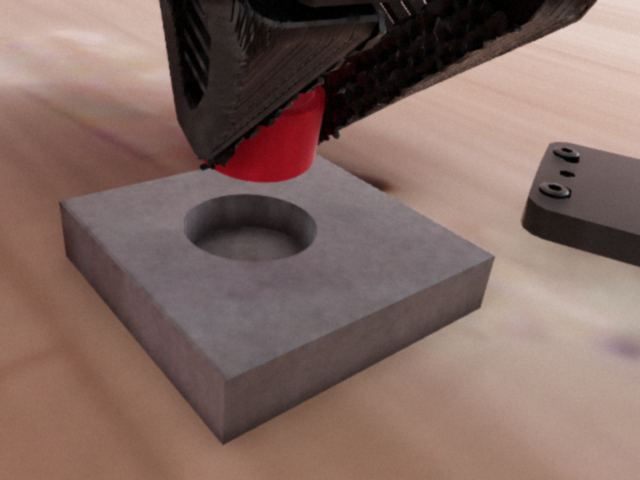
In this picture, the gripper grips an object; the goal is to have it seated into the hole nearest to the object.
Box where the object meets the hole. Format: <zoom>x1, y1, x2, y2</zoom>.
<zoom>130, 40, 410, 320</zoom>
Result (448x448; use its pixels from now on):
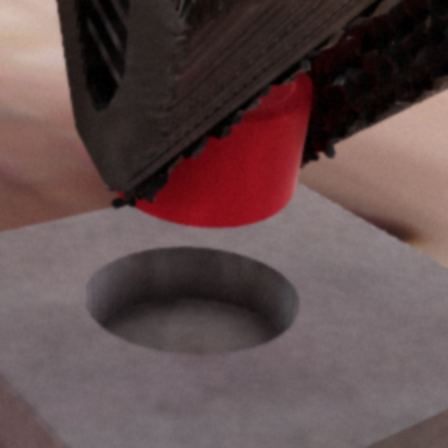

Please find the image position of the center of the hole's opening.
(193, 295)

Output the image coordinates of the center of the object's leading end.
(200, 173)

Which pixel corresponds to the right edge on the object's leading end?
(295, 184)

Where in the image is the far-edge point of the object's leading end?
(203, 125)

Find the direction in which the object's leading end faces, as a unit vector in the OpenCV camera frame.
[-0.17, 0.76, 0.63]

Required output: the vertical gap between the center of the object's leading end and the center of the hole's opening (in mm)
23 mm

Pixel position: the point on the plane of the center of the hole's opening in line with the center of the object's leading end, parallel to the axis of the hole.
(194, 294)

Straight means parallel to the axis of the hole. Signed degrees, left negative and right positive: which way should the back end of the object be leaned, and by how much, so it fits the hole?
-3°

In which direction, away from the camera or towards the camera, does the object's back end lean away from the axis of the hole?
towards

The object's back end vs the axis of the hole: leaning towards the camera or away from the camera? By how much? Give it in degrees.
towards, 9°

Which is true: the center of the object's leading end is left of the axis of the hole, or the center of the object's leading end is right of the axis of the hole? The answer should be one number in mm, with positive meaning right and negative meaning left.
0
